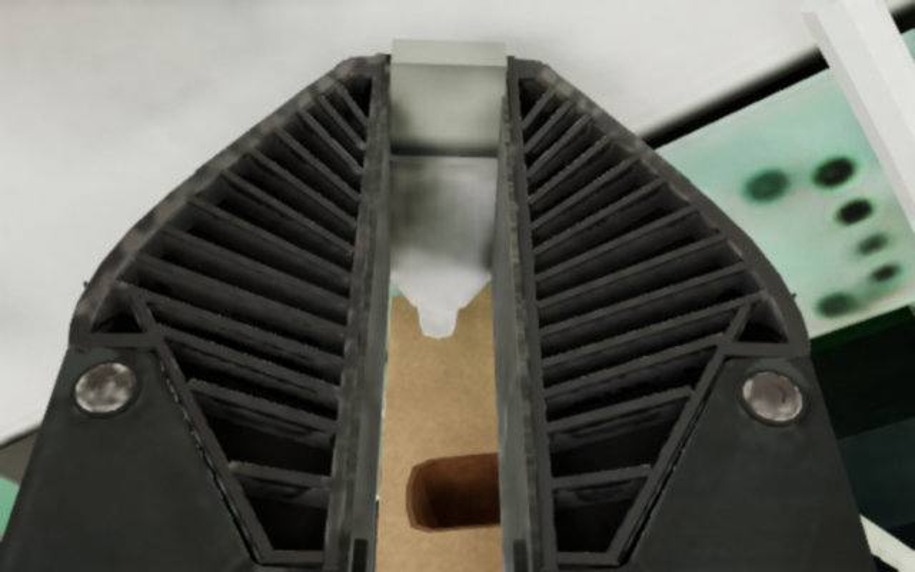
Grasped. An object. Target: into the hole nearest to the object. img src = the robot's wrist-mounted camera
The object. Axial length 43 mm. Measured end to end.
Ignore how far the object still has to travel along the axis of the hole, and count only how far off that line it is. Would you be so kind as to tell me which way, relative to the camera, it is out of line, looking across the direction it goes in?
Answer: Away from the camera
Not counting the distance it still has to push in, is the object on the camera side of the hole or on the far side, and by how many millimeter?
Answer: On the far side, 11.7 mm.
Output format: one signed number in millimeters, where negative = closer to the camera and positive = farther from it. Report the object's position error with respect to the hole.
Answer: 11.7
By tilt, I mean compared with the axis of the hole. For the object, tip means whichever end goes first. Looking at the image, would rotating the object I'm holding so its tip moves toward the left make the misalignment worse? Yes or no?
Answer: Yes
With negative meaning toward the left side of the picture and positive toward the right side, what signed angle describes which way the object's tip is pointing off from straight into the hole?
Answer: -12°
